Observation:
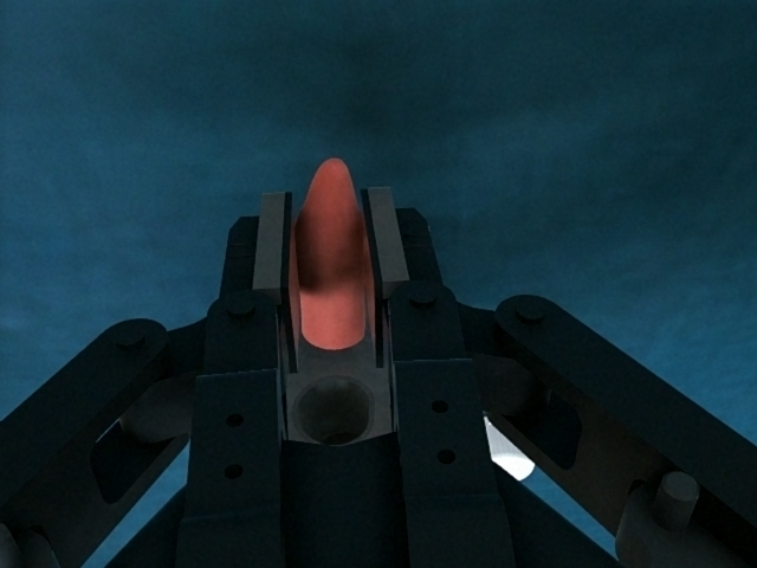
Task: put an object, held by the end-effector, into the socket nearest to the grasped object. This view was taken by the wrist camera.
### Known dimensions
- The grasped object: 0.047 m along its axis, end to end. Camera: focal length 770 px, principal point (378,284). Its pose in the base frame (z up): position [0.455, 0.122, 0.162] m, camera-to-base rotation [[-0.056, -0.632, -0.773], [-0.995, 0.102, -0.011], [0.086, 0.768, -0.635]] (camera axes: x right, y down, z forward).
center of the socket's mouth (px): (334,411)
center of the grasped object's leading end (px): (334,328)
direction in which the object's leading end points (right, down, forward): [-0.01, 0.79, 0.61]
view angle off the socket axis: 31°
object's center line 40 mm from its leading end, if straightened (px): (314,212)
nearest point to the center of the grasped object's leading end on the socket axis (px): (326,370)

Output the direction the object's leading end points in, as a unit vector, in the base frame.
[-0.97, 0.08, 0.22]

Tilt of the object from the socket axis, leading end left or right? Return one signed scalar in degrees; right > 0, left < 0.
-6

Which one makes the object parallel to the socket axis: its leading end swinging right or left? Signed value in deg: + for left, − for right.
-6

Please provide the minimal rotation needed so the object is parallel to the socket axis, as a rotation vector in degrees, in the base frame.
[0, -13, 5]

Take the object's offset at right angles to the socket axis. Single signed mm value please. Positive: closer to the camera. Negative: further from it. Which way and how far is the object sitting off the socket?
-11.7

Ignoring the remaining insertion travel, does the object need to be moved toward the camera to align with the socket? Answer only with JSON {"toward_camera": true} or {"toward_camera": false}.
{"toward_camera": true}

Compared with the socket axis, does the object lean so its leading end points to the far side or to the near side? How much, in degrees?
near side, 12°

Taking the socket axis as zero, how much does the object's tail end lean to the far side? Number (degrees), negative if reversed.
12
